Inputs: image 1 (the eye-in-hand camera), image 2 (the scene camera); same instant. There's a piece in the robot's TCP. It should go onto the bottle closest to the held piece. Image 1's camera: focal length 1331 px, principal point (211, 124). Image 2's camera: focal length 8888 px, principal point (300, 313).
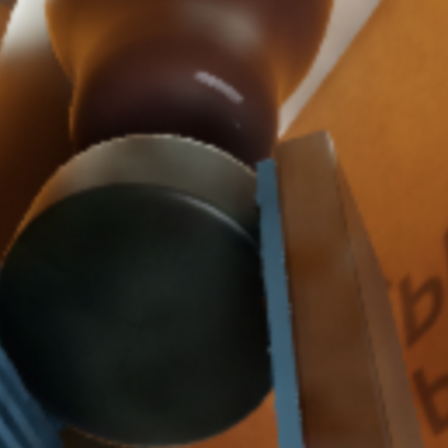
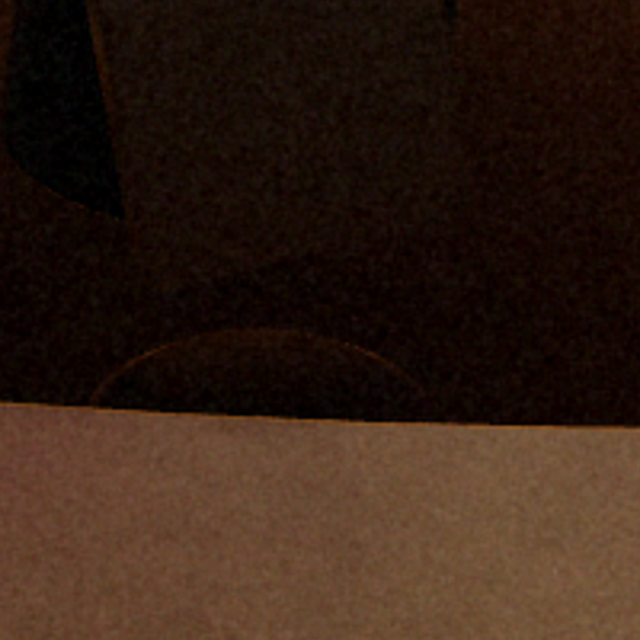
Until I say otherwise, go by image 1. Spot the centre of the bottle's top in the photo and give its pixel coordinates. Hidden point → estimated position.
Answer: (171, 159)
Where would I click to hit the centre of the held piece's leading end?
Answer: (160, 260)
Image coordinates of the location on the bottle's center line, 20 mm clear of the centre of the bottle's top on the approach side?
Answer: (163, 247)
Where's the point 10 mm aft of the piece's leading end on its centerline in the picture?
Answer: (147, 302)
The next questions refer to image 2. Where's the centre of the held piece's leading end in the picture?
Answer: (215, 158)
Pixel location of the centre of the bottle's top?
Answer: (259, 384)
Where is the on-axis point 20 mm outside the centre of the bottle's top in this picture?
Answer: (259, 136)
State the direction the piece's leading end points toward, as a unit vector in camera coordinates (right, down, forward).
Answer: [-0.13, 0.91, 0.39]
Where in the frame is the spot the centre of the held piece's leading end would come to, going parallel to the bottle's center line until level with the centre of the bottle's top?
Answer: (216, 378)
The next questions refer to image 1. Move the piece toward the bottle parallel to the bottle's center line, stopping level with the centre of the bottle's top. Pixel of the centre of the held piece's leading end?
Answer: (167, 181)
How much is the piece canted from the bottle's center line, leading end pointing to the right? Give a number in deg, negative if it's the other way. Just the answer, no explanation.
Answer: +6
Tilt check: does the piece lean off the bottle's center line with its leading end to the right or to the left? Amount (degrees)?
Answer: 6° right
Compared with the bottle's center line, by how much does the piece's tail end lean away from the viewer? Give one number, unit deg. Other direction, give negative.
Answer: -6
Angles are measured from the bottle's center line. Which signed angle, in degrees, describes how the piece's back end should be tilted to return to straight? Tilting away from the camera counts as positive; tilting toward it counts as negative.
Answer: +6°
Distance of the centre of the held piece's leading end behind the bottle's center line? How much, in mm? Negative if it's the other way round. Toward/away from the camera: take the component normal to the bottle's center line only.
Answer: +3.2
